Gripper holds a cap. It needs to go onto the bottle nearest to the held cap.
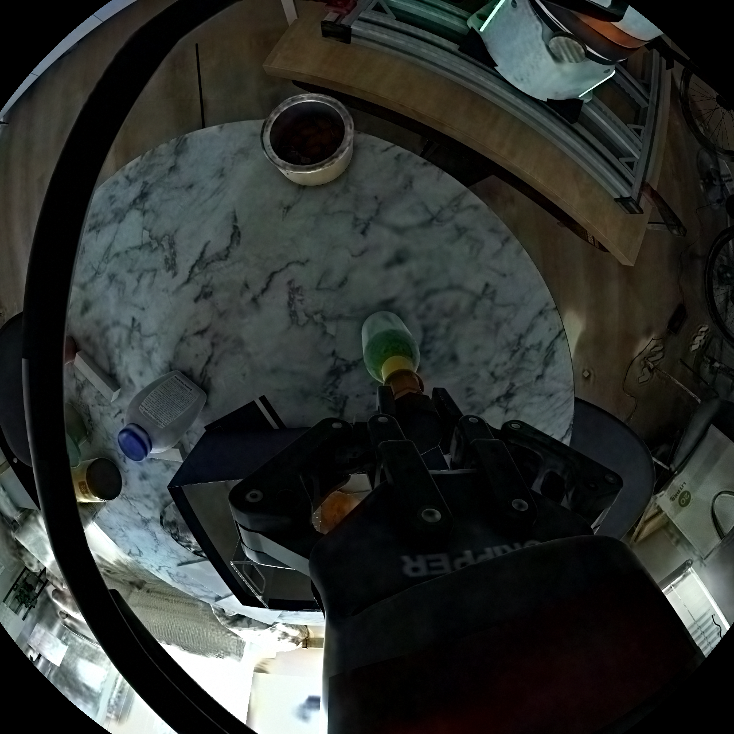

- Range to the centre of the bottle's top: 18.5 cm
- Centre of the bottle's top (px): (408, 403)
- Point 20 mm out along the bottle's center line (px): (414, 420)
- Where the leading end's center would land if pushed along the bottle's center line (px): (406, 397)
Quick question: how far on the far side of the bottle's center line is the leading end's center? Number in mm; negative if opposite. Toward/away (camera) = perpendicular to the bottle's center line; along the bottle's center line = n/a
-4.2
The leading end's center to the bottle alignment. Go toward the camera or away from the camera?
Away
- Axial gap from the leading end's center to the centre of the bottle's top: 19.2 mm
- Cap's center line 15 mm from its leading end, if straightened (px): (416, 427)
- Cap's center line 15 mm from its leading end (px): (416, 427)
